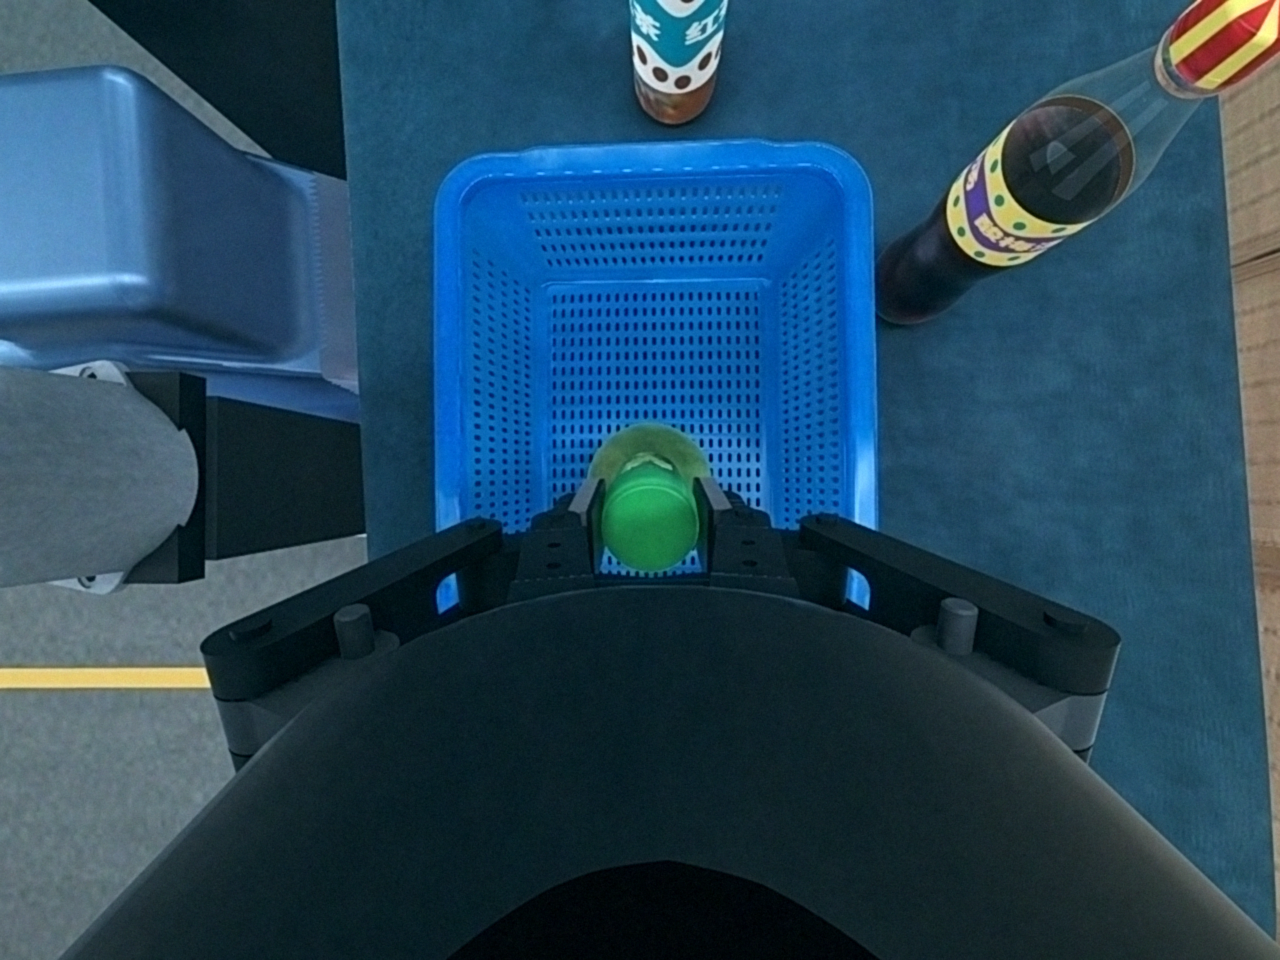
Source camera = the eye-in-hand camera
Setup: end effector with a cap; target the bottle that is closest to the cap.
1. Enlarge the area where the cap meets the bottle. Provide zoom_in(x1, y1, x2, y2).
zoom_in(580, 460, 730, 610)
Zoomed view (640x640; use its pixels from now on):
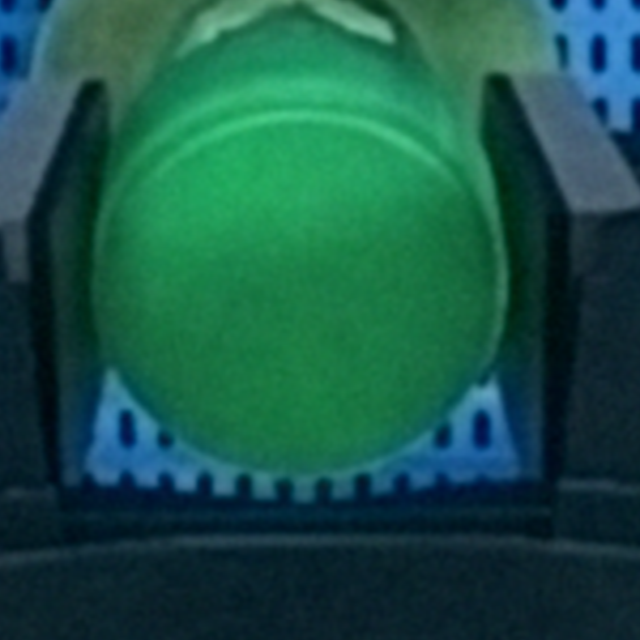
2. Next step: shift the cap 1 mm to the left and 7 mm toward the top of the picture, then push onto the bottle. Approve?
No. Tilt the cap's rear end 16° toward the top of the picture, pivoting on its leading end. Then make that move, and slide it straight on.
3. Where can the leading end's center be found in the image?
(295, 210)
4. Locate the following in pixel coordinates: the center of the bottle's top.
(289, 113)
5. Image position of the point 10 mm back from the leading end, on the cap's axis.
(297, 254)
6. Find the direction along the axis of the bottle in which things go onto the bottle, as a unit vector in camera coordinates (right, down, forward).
[0.03, 0.01, 1.00]
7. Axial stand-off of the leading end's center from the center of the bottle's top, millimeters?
Hard to tell from nearly end-on: probably 31 to 52 mm. A side view would settle it.
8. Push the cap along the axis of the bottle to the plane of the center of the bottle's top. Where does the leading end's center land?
(299, 189)
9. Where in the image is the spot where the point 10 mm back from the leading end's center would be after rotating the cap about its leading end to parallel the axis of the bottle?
(294, 217)
